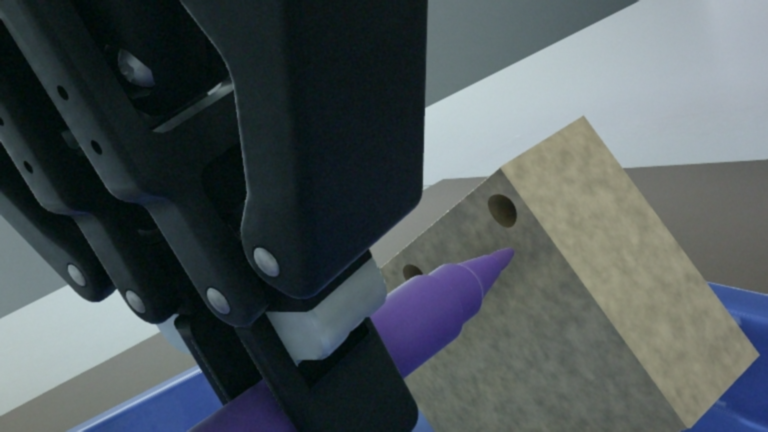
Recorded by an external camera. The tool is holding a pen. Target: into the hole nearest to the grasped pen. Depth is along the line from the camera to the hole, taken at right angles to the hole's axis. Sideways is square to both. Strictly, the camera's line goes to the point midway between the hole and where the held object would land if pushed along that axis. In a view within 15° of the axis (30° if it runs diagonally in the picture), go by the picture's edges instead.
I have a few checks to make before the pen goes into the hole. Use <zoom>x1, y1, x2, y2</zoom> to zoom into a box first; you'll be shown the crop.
<zoom>420, 160, 600, 340</zoom>
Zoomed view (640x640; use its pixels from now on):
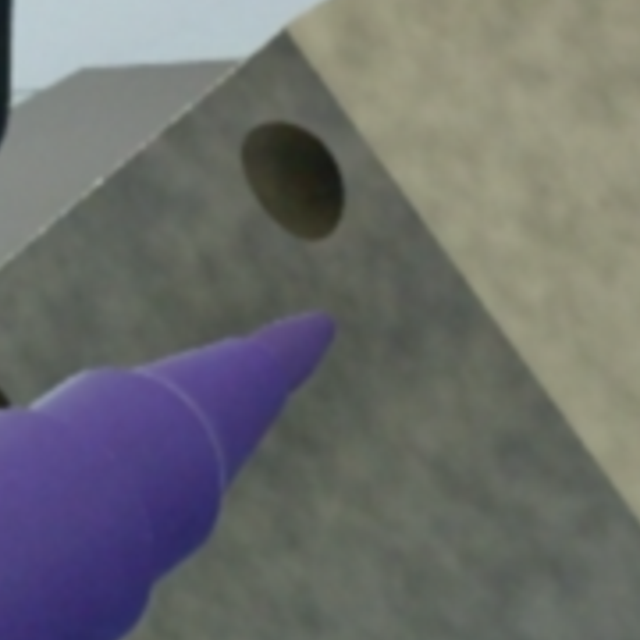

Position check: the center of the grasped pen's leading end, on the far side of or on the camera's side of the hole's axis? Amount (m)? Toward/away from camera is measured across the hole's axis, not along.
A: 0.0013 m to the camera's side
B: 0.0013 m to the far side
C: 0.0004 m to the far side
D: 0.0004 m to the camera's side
A

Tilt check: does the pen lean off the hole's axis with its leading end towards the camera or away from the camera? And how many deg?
3° away

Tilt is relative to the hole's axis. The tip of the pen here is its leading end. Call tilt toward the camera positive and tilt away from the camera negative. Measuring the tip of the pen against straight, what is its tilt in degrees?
-3°

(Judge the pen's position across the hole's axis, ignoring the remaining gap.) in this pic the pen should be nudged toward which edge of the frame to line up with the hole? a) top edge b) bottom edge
a

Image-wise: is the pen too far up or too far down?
Too far down
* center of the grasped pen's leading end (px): (329, 321)
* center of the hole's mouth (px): (293, 179)
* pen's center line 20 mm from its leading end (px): (134, 462)
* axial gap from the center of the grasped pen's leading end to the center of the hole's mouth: 0.0055 m
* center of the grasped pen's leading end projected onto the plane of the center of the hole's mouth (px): (381, 284)
